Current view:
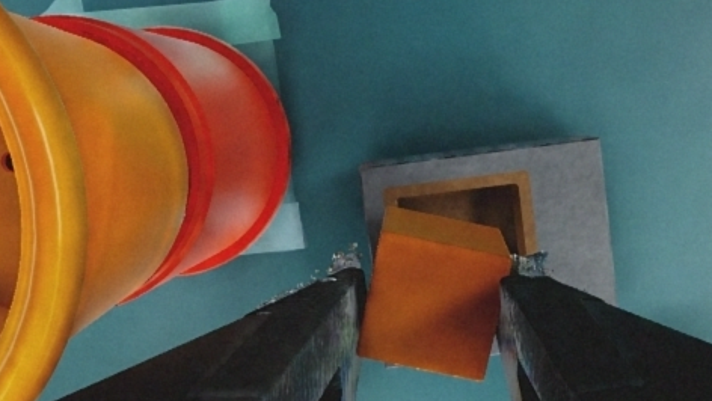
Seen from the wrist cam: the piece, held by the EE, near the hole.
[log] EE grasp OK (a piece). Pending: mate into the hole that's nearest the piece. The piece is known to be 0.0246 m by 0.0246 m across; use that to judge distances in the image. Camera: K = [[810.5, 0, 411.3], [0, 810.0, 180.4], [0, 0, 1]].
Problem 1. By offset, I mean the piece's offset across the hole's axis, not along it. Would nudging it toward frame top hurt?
No
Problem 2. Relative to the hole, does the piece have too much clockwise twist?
Yes.
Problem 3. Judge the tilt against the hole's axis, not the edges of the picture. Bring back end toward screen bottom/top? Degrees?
Toward screen top, 5°
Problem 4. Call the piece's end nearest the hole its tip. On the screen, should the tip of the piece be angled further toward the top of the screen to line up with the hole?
No
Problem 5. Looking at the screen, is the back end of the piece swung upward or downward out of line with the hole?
downward
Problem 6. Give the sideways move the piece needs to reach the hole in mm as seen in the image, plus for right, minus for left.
+7.6 mm
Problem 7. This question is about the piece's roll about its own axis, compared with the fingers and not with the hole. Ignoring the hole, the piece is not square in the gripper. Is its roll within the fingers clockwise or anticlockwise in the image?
Clockwise
